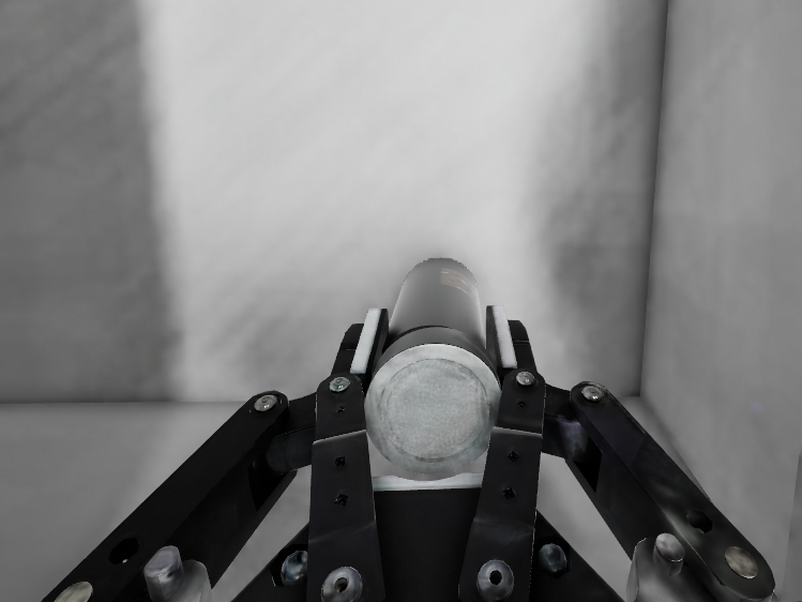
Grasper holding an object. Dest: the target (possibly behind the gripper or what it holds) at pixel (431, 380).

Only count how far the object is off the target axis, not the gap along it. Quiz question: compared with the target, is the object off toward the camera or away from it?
Toward it
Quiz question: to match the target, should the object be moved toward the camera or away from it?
Away from it
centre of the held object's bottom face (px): (435, 388)
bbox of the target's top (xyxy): [372, 325, 488, 433]
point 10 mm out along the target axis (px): (429, 396)
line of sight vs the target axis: 30 deg
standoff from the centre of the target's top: 13 mm
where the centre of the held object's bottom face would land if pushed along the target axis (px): (437, 367)
